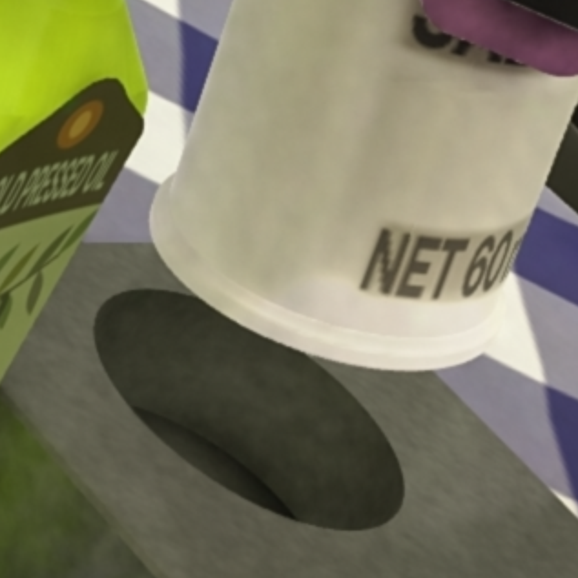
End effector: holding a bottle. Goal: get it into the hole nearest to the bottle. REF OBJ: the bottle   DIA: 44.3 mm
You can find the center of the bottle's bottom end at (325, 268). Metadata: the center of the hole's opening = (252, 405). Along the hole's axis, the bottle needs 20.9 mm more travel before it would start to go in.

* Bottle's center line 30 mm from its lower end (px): (408, 40)
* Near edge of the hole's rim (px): (205, 475)
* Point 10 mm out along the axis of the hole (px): (293, 344)
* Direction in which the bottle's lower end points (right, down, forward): [-0.27, 0.77, 0.57]
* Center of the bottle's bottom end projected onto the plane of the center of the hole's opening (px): (237, 398)

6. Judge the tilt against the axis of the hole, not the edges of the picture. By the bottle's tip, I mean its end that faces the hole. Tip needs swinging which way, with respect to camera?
Toward the camera.

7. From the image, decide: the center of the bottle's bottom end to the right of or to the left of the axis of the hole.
Left

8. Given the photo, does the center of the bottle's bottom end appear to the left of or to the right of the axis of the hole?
Left

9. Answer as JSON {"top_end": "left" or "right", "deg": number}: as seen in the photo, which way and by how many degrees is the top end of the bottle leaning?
{"top_end": "left", "deg": 12.9}

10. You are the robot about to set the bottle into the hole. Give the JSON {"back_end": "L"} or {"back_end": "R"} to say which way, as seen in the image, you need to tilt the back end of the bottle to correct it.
{"back_end": "R"}
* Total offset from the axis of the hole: 2 mm
